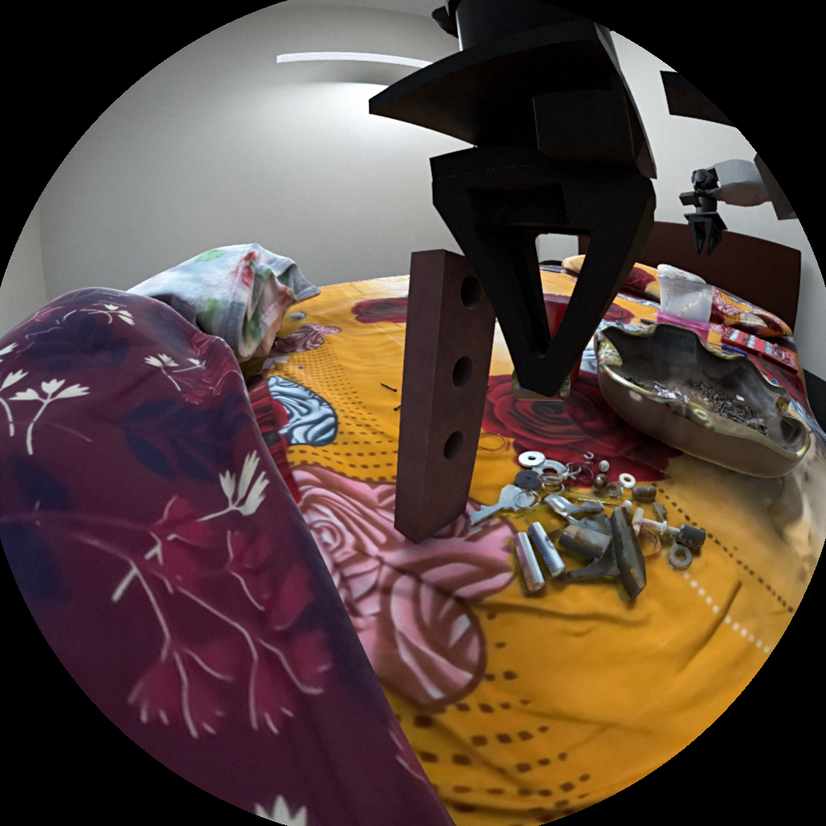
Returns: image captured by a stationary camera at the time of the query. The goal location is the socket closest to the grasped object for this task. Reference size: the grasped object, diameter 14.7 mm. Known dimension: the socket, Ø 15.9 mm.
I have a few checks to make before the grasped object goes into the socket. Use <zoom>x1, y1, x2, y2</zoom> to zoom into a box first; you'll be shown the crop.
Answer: <zoom>410, 310, 530, 430</zoom>
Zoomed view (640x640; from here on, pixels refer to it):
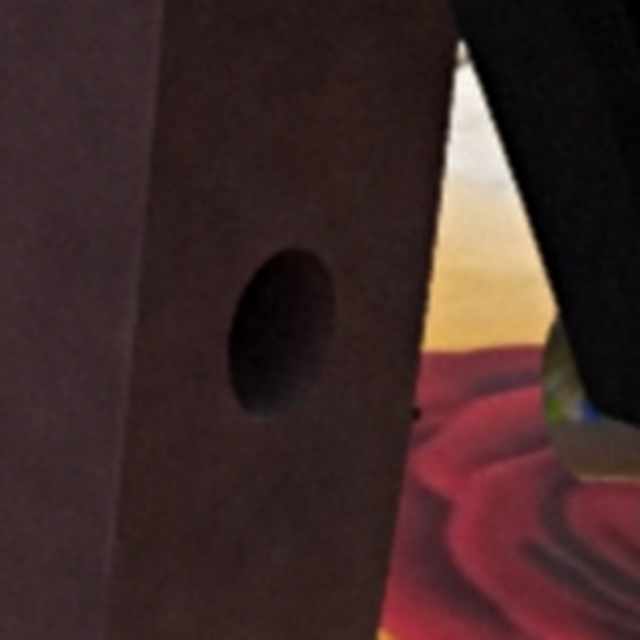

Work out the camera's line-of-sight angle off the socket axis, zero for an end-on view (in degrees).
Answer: 55.1

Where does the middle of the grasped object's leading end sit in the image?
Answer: (587, 385)

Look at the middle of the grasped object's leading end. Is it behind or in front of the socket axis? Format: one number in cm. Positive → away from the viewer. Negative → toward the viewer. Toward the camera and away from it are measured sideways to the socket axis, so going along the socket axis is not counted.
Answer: -0.07

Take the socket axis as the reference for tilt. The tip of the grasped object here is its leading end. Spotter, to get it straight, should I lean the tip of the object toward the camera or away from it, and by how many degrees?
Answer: Toward the camera, 6.6°

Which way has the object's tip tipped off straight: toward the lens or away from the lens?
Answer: Away from the lens, by 6.6°.

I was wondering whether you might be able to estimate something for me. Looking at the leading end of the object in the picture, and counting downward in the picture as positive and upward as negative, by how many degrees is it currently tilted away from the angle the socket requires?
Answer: +13.9°

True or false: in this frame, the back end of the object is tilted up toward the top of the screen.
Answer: True

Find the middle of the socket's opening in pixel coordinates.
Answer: (283, 334)

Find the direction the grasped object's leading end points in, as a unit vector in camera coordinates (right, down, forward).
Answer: [-0.64, -0.05, 0.76]

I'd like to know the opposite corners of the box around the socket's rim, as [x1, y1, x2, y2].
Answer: [227, 247, 335, 421]

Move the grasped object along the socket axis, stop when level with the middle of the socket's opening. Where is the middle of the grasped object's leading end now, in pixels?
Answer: (286, 305)

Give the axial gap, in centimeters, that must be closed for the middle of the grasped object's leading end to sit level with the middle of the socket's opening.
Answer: 3.02 cm
